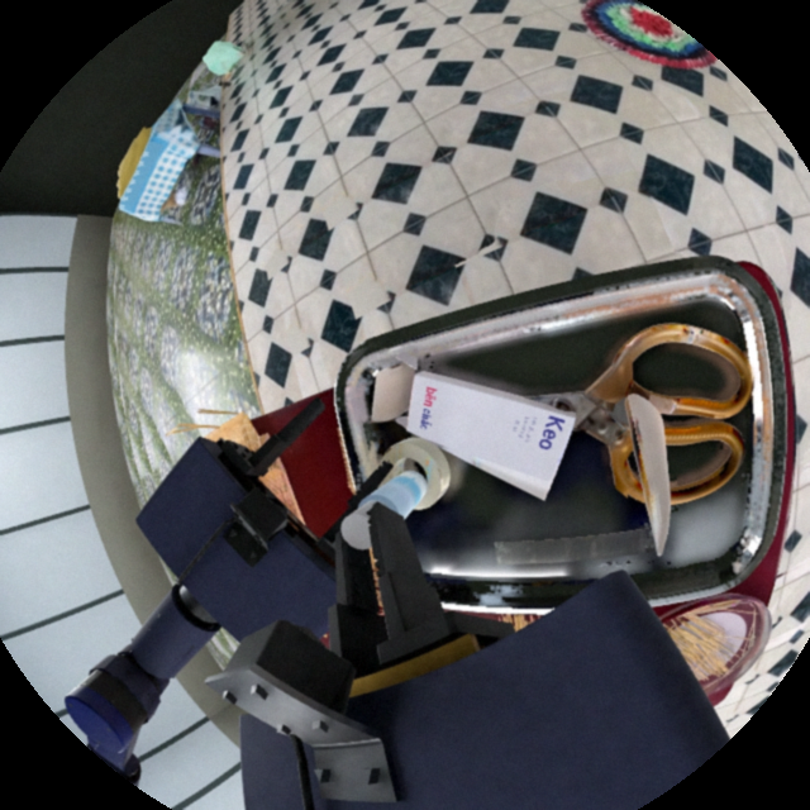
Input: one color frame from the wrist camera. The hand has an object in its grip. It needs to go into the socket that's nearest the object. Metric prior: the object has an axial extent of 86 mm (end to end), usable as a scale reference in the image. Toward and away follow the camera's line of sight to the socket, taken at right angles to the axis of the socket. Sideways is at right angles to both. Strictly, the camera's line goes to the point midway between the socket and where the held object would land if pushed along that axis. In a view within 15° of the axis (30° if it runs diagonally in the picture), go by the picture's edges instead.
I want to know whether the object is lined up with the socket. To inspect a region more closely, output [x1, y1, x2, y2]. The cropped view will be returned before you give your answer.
[320, 430, 460, 570]
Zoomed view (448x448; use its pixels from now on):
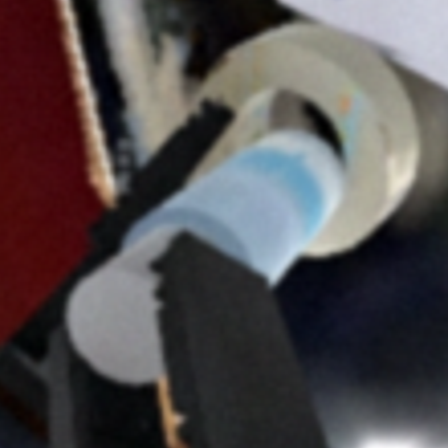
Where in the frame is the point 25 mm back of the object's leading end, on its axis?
[258, 210]
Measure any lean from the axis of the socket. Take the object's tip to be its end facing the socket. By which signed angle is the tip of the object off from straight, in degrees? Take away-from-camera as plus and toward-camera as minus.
+15°
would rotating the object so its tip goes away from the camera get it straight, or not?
no
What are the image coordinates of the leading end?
[293, 178]
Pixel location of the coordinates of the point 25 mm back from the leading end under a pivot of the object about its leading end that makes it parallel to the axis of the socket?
[231, 224]
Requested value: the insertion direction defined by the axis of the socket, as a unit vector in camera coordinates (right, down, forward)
[0.48, -0.14, 0.87]
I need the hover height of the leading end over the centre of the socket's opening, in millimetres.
5.5
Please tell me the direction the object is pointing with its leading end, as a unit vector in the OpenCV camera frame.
[0.27, 0.00, 0.96]
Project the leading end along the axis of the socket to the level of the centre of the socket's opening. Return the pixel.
[305, 169]
